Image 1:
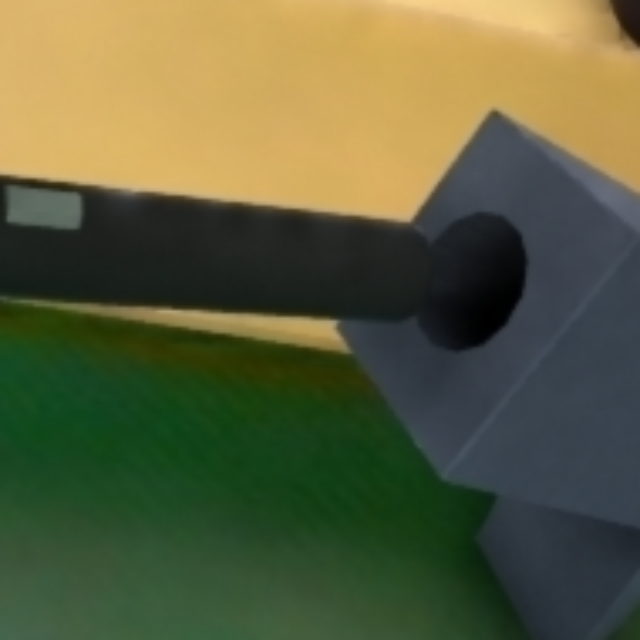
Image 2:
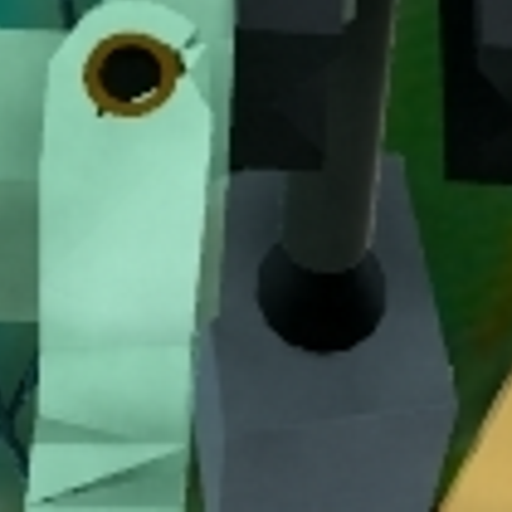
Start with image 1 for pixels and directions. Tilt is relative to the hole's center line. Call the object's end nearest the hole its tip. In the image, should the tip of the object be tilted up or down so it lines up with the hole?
down
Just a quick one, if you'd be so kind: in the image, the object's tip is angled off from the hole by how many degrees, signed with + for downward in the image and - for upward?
-14°
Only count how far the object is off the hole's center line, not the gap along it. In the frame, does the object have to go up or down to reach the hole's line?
It has to go up in the frame.
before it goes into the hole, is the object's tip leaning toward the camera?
yes
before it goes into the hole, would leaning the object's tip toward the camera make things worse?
yes
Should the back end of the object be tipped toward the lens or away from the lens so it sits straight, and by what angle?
Toward the lens, 9°
